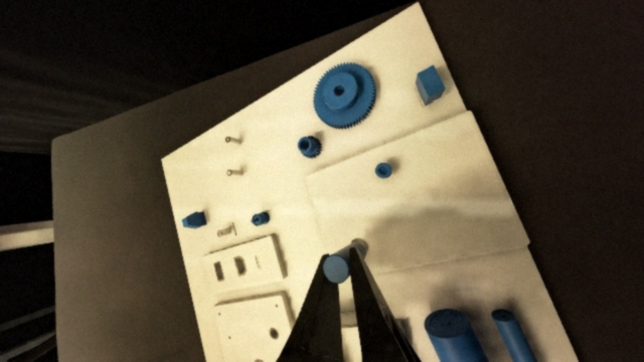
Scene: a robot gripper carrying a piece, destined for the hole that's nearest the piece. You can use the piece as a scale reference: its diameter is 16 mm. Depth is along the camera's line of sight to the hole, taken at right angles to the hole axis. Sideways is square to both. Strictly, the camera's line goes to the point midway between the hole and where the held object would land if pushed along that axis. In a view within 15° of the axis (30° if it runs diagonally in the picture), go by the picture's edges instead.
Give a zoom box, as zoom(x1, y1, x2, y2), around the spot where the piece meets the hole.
zoom(320, 190, 430, 300)
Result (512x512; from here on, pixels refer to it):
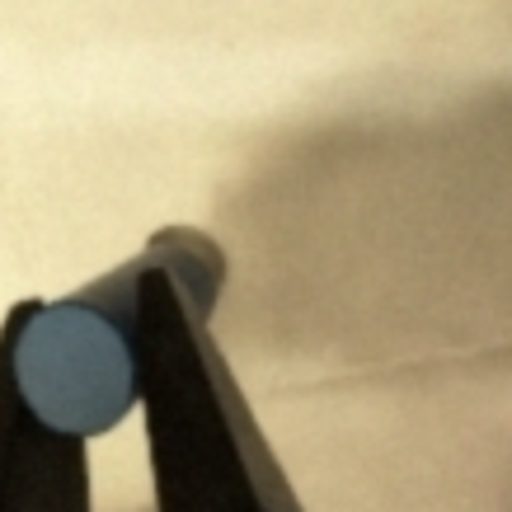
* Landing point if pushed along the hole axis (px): (191, 253)
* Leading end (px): (169, 291)
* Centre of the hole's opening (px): (183, 267)
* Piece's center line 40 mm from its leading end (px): (96, 350)
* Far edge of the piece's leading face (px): (147, 330)

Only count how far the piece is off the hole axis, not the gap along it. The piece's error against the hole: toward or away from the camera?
Toward

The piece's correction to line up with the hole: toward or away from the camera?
Away
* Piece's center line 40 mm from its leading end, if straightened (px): (112, 395)

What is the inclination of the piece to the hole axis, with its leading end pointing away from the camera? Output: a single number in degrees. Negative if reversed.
5.3
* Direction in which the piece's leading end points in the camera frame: [0.41, 0.14, 0.90]

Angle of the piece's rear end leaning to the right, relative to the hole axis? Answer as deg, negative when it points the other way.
-6.5

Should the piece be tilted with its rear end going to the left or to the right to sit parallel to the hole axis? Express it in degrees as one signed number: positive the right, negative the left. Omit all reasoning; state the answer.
6.5
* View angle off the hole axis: 20.9°
